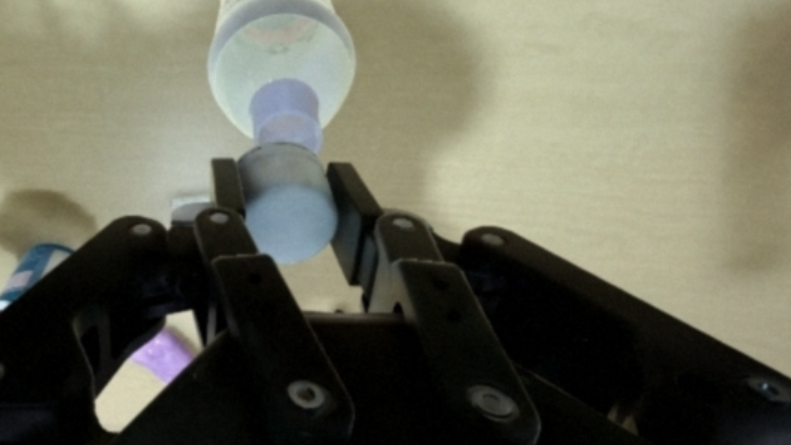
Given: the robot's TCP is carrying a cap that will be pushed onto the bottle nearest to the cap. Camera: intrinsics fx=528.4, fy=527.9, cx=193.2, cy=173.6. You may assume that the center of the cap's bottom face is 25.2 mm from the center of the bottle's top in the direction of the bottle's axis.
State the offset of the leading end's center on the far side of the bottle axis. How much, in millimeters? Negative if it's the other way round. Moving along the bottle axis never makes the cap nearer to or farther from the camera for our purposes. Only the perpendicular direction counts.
0.1

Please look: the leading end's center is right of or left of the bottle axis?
Left

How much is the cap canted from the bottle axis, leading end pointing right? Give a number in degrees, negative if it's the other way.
-5.8

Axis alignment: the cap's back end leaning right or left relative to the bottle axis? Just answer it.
Right

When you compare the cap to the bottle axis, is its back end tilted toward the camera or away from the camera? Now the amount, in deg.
Toward, 4.2°

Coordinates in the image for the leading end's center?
(275, 182)

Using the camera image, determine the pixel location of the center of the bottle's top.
(287, 140)

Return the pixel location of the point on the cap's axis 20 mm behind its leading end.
(284, 217)

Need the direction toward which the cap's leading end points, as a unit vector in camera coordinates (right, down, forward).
[0.00, -0.50, 0.87]

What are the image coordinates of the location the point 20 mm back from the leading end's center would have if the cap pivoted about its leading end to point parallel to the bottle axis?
(278, 221)

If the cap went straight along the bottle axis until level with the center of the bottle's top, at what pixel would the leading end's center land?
(273, 142)
